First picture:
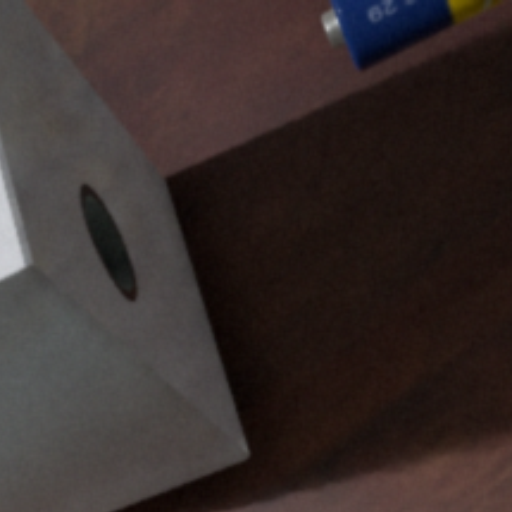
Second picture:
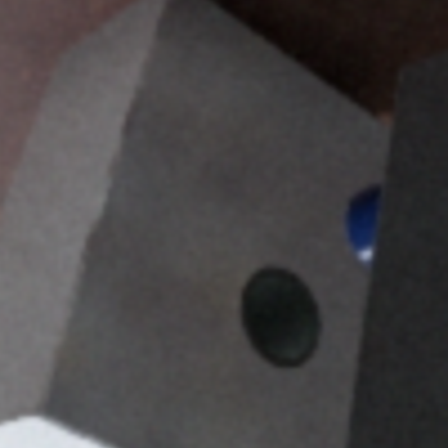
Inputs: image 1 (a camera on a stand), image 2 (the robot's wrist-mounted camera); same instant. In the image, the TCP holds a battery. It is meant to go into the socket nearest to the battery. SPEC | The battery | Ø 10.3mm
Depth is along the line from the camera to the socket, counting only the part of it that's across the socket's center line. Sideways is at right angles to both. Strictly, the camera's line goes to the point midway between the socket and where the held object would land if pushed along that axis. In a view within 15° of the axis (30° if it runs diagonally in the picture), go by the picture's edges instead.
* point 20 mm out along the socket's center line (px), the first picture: [279, 158]
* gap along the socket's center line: 28.4 mm
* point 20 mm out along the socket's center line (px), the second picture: [383, 283]

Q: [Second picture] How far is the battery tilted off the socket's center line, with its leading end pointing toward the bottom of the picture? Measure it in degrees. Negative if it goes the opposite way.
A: +1
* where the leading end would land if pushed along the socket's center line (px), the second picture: [220, 289]
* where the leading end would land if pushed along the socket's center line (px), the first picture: [84, 163]
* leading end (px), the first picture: [326, 33]
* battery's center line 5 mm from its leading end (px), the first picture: [374, 8]
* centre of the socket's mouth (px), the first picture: [109, 243]
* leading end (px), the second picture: [367, 235]
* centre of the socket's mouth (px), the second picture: [281, 317]

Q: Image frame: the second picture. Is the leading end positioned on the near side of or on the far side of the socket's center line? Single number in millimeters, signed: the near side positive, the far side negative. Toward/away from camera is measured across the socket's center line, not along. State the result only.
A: +8.6
